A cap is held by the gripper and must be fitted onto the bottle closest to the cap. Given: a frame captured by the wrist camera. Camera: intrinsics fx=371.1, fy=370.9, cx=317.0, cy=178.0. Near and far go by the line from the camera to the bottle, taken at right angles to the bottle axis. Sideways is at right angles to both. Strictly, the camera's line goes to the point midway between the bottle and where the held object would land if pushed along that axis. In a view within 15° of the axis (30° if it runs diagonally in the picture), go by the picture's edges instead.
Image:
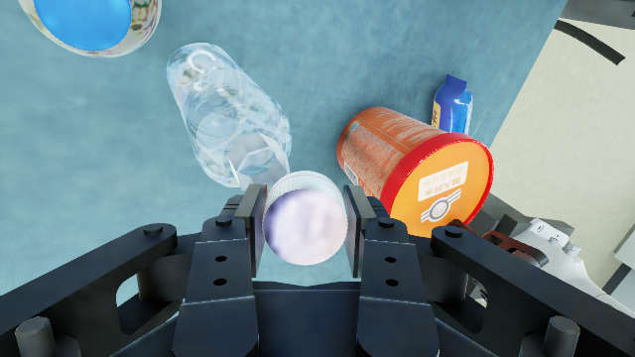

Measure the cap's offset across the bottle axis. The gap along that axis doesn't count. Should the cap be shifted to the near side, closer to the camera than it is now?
Yes
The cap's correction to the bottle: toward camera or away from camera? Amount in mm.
Toward camera, 3.8 mm.
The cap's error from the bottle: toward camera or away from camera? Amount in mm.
Away from camera, 3.8 mm.
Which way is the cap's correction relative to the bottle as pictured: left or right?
Left
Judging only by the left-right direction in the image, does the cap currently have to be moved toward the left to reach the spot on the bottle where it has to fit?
Yes
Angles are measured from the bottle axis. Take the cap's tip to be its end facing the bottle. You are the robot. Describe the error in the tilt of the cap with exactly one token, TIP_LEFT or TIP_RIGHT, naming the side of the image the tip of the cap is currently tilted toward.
TIP_RIGHT
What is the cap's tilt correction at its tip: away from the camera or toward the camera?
The tip needs 24° toward the camera.
